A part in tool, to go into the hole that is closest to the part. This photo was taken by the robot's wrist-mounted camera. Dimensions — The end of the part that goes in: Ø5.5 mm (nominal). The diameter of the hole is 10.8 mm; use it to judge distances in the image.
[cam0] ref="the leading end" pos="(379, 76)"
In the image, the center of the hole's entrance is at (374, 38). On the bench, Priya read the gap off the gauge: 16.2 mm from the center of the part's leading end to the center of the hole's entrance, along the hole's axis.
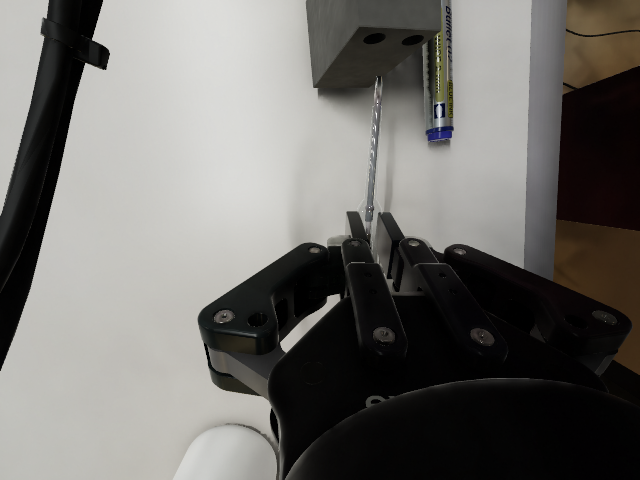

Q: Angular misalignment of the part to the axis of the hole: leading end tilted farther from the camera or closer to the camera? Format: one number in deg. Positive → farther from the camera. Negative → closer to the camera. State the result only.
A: -4
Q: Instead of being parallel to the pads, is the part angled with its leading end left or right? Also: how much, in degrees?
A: 1° right
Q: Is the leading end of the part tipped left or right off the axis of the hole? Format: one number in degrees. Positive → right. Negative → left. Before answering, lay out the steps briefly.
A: Leading end at (379, 76)
50 mm back along its center line: (371, 178)
If it were straight, that would be at (384, 178)
The difference has a component of 12.9 px left
At about 1.91 px/mm, that's 12.9 / 1.91 = 6.8 mm
Its rear end leans asin(6.8 / 50) = 8° that way, so its leading end points right
Final answer: 8
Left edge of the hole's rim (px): (363, 41)
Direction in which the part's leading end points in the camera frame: [0.03, -0.96, -0.27]
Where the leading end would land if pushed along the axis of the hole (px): (377, 40)
